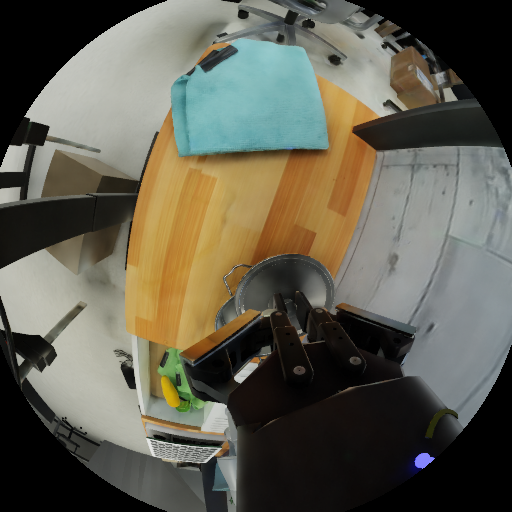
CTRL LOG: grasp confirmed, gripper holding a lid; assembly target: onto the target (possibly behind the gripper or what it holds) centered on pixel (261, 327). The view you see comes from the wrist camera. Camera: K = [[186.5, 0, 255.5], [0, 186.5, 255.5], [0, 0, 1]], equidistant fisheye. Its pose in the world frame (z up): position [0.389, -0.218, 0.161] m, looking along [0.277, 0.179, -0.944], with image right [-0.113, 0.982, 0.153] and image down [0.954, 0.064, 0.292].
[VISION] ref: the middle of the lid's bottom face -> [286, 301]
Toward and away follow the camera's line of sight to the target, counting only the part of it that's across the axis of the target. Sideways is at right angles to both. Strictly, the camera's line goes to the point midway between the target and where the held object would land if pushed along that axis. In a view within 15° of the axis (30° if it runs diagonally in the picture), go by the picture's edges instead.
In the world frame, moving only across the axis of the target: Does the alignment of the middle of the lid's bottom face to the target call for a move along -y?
yes
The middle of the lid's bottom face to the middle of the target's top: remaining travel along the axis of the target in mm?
7.9 mm
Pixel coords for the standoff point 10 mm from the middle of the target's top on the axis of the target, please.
[262, 333]
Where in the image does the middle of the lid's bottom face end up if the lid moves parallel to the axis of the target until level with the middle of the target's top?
[284, 297]
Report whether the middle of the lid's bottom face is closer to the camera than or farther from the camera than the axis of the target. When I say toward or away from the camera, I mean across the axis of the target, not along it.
closer
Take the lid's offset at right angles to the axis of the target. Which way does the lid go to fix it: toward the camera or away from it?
Away from the camera, 24.4 mm.
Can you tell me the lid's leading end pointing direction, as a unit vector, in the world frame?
[-0.05, 0.12, -0.99]
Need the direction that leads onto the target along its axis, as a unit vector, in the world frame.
[0.00, 0.00, -1.00]
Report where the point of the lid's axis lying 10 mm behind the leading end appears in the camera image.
[288, 307]
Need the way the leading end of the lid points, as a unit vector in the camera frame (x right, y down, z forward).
[-0.02, -0.33, 0.94]
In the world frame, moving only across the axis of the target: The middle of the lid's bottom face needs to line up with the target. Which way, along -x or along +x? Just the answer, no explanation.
+x
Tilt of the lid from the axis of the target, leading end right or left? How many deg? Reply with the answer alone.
8° right
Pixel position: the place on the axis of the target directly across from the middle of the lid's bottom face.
[262, 331]
